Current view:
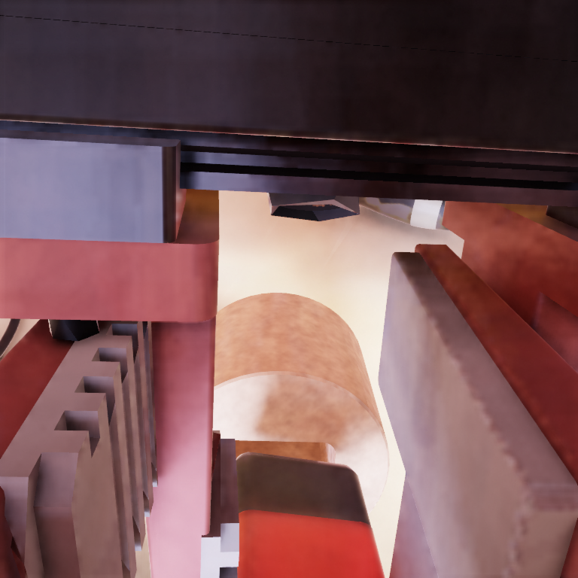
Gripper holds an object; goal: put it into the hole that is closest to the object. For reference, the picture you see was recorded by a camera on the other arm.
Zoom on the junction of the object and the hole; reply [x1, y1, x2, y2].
[90, 268, 400, 578]
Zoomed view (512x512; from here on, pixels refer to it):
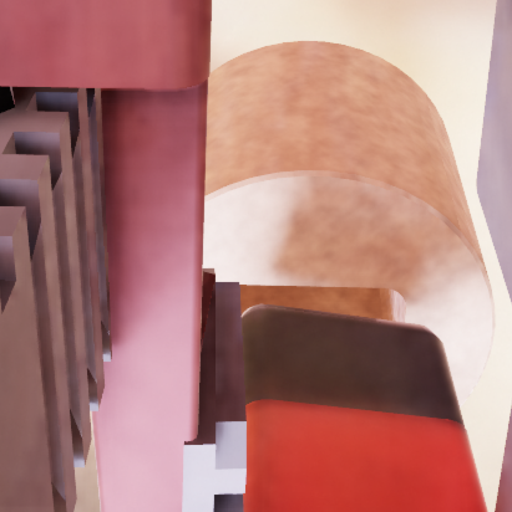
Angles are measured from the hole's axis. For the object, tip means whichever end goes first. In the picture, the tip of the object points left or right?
left
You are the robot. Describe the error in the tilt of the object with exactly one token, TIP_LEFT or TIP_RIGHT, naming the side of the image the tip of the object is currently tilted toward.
TIP_LEFT
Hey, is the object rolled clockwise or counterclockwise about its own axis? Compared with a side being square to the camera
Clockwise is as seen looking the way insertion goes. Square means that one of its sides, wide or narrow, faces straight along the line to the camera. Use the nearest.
Clockwise
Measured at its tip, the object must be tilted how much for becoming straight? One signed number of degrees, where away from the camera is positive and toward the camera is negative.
+4.8°
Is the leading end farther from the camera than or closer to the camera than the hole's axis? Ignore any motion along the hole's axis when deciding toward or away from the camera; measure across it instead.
Closer
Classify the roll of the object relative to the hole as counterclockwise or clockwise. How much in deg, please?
11.9 degrees clockwise
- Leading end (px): (328, 352)
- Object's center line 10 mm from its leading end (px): (337, 419)
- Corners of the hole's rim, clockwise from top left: (214, 283), (408, 288), (398, 382), (213, 379)
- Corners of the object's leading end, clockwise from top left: (243, 294), (440, 320), (405, 405), (217, 383)
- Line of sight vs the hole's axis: 39.8 degrees
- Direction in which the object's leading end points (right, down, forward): [-0.10, -0.46, 0.88]
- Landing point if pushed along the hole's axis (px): (325, 279)
